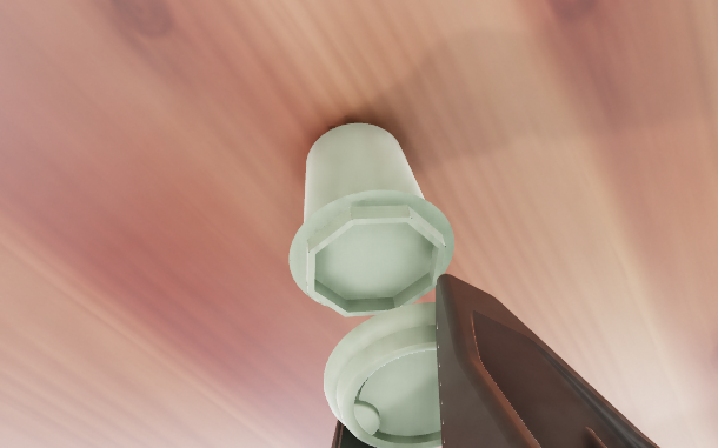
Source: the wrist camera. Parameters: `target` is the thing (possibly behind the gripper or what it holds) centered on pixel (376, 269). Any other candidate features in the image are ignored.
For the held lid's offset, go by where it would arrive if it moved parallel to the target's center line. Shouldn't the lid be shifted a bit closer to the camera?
Yes

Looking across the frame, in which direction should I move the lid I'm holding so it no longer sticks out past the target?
To the left.

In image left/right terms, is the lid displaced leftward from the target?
No

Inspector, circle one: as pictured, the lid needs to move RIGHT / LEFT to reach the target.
Left

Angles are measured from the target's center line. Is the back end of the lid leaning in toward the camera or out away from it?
toward

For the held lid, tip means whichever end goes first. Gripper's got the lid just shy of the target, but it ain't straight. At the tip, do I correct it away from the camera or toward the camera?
Toward
